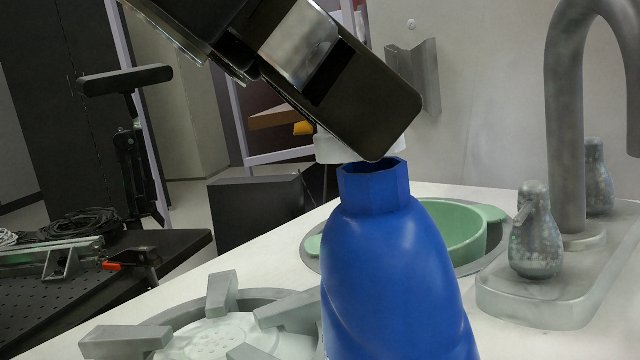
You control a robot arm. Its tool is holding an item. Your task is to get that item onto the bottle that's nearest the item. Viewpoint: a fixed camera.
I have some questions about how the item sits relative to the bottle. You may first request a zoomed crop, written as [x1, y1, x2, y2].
[310, 80, 480, 250]
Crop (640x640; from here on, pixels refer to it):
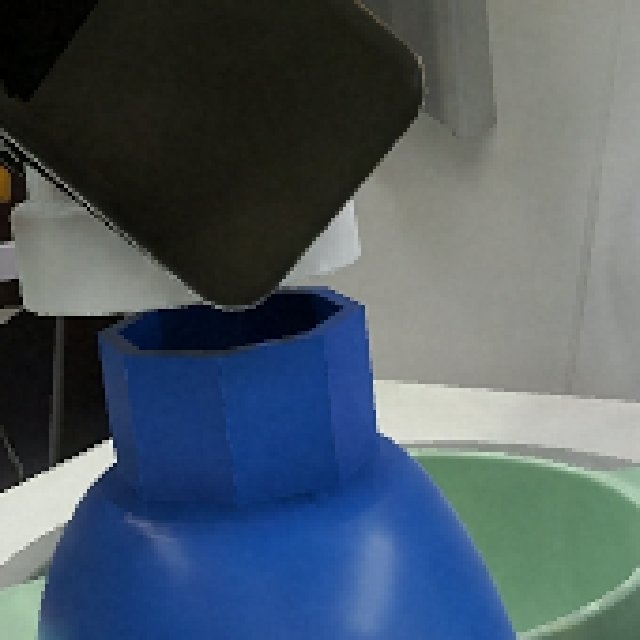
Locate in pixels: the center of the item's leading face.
(192, 284)
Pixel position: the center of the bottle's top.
(229, 319)
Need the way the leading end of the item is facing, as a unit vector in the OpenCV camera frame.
[0.17, 0.97, 0.15]
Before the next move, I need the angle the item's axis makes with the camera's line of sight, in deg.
83
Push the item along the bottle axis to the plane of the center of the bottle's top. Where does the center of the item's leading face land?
(197, 325)
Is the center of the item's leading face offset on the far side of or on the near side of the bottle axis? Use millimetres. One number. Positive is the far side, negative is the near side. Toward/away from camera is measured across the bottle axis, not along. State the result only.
-0.4
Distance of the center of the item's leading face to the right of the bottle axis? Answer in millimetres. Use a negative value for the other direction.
-2.4
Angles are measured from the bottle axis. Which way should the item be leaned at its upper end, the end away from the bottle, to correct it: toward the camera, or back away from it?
Toward the camera
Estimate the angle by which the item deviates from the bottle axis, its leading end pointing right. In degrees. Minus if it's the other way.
2
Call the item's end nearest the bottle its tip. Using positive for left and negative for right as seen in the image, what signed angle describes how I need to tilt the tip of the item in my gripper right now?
2°
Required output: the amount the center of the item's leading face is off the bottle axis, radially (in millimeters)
2.4
